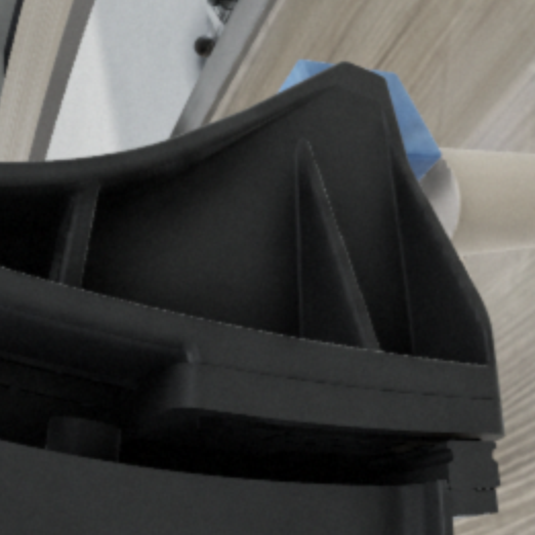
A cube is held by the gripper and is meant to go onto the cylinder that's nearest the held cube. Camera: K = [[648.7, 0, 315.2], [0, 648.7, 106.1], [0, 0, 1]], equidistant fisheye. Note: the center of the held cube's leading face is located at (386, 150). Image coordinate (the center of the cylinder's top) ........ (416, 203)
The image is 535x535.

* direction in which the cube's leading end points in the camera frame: [0.82, 0.08, 0.57]
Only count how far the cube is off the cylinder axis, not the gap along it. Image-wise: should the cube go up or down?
Down
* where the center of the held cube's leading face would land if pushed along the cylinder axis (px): (418, 152)
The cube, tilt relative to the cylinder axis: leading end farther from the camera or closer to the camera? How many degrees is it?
closer, 1 degree
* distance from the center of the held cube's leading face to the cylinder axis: 13.5 mm
